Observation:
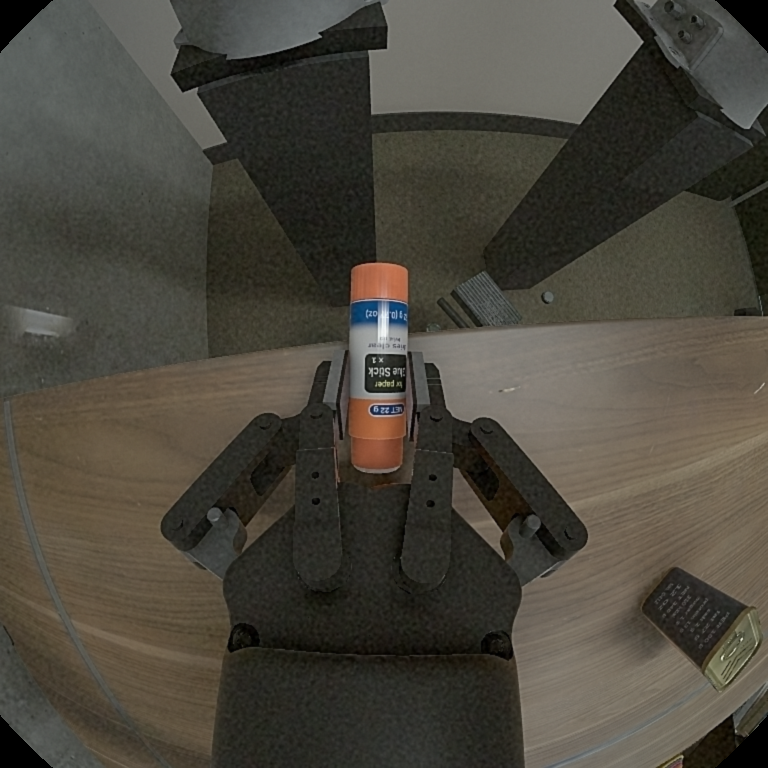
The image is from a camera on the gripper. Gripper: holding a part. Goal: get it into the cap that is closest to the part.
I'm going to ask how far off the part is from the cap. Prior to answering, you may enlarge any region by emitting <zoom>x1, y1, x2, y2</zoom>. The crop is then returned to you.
<zoom>230, 270, 530, 570</zoom>
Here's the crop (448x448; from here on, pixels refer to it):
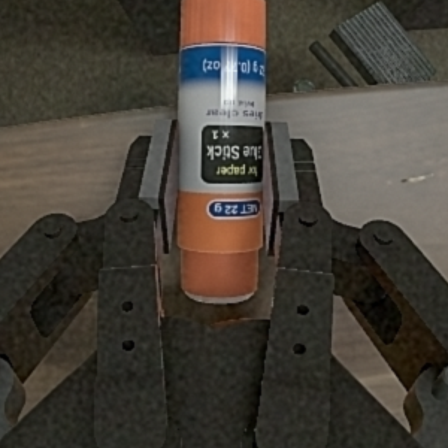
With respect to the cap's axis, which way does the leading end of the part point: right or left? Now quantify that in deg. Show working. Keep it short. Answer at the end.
Leading end at [219, 294]
50 mm back along its center line: [221, 140]
If it were straight, that would be at [190, 143]
The difference has a component of 30.7 px right
At about 3.13 px/mm, that's 30.7 / 3.13 = 9.8 mm
Its tail end leans asin(9.8 / 50) = 11° that way, so its leading end points left
Final answer: left, 11°
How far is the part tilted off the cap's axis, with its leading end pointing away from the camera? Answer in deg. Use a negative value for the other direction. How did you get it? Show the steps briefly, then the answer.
If it were straight, the part would be seen about 77° from end-on
It's seen about 73° from end-on
Its tail end leans 77 - 73 = 4° closer to the camera, so its leading end points farther from the camera
Final answer: +4
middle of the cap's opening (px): [228, 331]
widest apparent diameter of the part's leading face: 69 px
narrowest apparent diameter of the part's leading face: 20 px
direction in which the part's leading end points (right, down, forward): [-0.01, 1.00, 0.05]
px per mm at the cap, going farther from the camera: 0.9
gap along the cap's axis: 13.4 mm
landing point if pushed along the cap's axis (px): [226, 332]
